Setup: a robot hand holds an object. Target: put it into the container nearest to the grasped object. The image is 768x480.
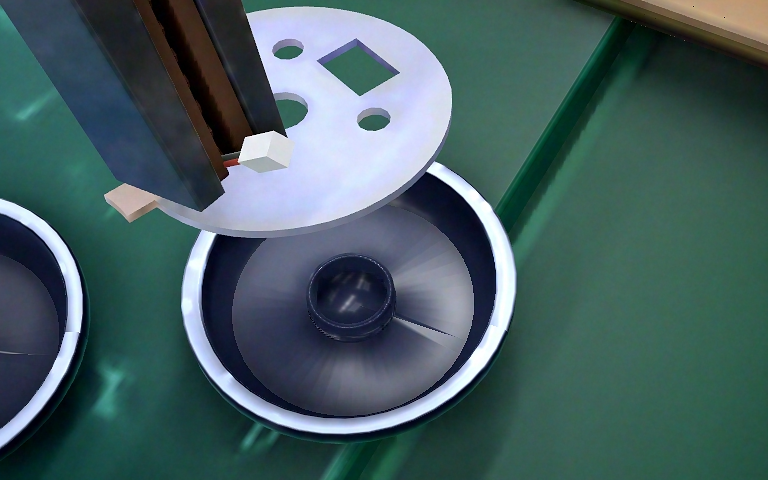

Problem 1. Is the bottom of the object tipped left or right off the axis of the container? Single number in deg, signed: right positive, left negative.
-3

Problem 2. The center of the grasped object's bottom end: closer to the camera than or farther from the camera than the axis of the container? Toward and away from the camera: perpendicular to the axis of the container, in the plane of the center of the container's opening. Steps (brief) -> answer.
Bottom at (273, 124), container at (347, 279)
Gap along the axis ≈ 51.0 mm
Pushed straight in, it lands at (314, 279)
Its miss has a component of 7.0 px farther from the camera
Scale that way ≈ 4.32 px/mm
Offset = 7.0 / 4.32 = 1.6 mm
So: Farther

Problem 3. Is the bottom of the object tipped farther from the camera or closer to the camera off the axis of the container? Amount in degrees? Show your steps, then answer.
If it were straight, the object would be seen about 38° from end-on
It's seen about 47° from end-on
Its back end leans 47 - 38 = 9° farther from the camera, so its bottom points closer to the camera
So: Closer, 9°

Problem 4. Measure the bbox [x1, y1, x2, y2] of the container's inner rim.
[201, 158, 495, 417]

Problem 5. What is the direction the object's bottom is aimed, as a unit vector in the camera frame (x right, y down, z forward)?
[0.07, 0.65, 0.75]

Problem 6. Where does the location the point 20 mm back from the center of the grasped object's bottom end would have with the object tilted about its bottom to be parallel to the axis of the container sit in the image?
(252, 44)

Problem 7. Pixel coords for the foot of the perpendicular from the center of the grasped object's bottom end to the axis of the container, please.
(313, 123)
